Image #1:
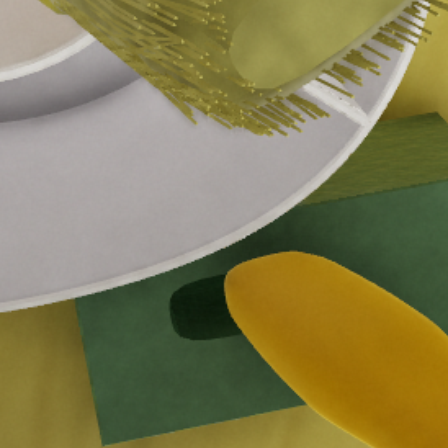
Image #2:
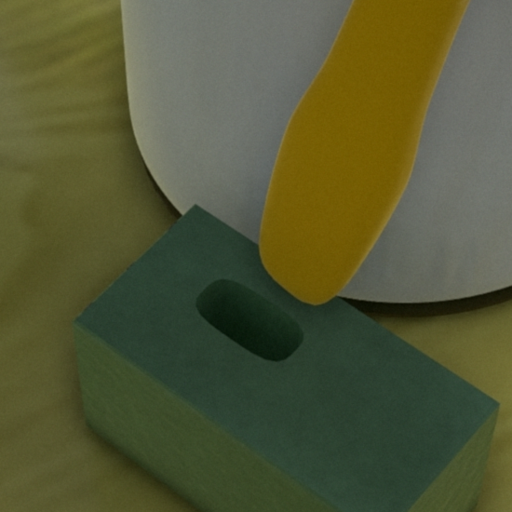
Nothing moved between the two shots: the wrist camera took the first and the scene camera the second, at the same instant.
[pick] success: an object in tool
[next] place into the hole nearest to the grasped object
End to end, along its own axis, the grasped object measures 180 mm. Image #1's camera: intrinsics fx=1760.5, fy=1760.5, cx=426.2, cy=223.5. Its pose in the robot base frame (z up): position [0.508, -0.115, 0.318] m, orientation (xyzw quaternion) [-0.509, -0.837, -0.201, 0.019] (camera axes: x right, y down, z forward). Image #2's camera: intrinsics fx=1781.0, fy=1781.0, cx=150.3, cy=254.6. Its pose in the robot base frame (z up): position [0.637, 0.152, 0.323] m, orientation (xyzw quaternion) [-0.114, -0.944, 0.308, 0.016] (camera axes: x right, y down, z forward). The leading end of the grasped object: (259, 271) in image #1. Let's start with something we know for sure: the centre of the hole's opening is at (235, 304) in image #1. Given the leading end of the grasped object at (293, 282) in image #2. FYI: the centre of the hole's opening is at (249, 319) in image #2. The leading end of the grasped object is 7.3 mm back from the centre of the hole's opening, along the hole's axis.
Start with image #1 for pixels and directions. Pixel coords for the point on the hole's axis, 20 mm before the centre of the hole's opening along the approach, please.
(252, 348)
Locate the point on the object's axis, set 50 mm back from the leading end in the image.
(384, 374)
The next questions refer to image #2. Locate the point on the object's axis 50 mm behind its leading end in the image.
(351, 143)
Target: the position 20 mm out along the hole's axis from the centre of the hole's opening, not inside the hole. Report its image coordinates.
(249, 258)
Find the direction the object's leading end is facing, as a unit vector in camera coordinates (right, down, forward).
[-0.12, 0.47, 0.87]
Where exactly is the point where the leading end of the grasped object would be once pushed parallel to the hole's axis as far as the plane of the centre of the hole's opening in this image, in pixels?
(292, 304)
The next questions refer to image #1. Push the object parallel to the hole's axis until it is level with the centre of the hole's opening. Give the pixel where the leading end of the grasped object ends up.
(253, 256)
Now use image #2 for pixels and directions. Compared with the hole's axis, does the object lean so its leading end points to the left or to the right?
left
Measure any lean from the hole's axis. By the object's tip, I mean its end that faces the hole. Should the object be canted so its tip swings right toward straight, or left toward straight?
Right
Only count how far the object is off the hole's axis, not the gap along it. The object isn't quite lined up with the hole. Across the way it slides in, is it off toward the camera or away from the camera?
away
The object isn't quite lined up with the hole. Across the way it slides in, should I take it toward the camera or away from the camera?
toward
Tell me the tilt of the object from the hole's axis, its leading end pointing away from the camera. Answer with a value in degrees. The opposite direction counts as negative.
7
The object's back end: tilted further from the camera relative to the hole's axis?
no
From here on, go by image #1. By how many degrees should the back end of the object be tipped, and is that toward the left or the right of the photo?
12°, toward the left.
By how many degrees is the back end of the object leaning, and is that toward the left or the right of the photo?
12°, toward the right.
